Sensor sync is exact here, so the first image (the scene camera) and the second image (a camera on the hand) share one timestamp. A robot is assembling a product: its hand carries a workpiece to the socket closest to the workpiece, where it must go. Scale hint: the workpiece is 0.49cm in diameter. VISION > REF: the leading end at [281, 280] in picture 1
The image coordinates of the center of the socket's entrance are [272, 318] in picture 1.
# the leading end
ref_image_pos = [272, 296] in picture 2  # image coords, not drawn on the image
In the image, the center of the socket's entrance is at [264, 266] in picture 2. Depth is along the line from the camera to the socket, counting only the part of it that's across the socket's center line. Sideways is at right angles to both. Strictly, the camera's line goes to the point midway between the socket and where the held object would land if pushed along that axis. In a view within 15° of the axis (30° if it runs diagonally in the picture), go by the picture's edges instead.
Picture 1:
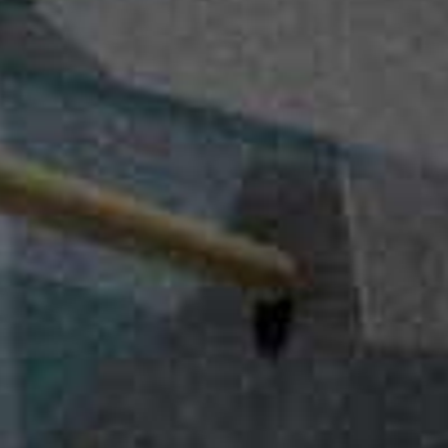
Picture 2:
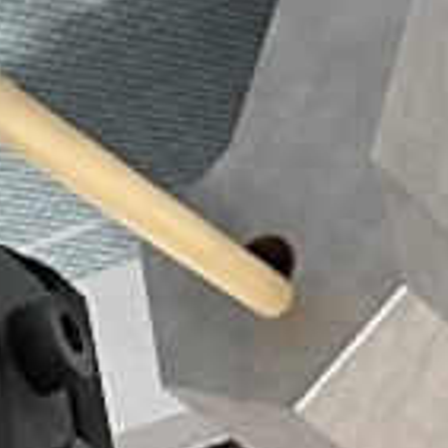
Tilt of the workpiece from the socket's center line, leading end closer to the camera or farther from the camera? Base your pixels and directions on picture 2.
Farther
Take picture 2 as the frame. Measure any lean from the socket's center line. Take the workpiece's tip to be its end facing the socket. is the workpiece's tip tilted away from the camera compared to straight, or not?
yes
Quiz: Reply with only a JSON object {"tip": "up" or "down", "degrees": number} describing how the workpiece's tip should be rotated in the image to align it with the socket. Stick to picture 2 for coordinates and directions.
{"tip": "down", "degrees": 2}
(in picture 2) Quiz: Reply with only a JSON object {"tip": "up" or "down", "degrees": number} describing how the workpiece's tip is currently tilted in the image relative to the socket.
{"tip": "up", "degrees": 2}
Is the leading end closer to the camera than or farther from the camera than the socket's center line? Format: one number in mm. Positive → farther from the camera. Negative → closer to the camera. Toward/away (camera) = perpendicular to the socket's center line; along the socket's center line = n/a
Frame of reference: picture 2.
-3.7
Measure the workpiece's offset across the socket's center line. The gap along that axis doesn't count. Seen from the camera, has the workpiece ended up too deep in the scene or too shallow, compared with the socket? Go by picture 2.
Too shallow
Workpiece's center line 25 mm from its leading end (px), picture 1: [45, 198]
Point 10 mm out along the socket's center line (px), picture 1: [177, 309]
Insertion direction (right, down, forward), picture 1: [0.86, 0.07, 0.50]
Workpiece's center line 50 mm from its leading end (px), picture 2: [69, 156]
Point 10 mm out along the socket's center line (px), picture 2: [220, 228]
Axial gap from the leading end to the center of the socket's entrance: 0.4 mm
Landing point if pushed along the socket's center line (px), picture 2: [274, 297]
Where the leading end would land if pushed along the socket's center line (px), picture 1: [285, 280]
